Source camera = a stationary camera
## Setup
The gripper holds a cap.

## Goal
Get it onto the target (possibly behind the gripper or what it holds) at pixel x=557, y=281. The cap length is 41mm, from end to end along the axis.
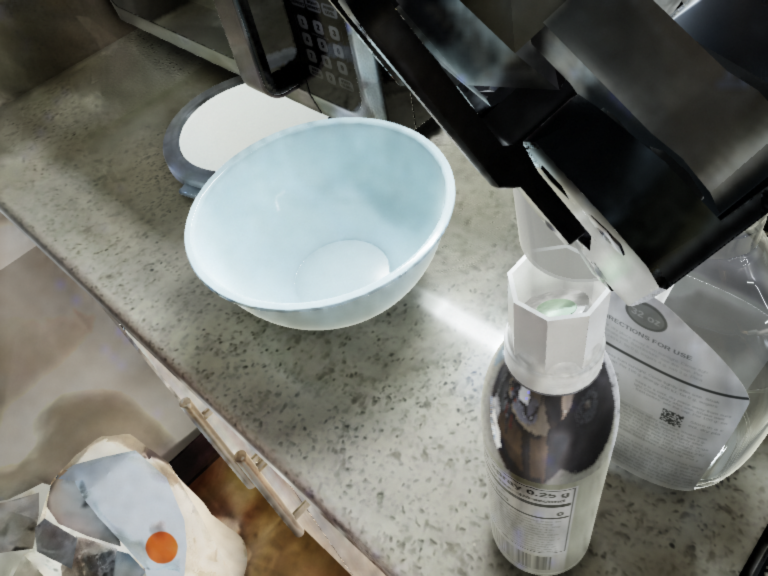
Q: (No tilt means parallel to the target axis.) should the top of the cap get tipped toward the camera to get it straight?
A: no
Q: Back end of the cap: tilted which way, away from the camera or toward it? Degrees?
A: Toward the camera, 8°
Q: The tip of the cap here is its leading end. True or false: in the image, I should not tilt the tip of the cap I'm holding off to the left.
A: False
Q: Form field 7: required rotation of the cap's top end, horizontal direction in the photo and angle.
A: Right, 5°
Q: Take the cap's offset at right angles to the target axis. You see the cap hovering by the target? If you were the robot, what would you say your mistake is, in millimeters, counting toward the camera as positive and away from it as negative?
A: -7.6 mm
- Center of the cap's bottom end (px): (583, 228)
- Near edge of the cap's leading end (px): (580, 282)
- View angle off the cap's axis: 37°
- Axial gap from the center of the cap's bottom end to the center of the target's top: 14.8 mm
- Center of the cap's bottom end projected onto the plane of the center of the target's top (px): (579, 263)
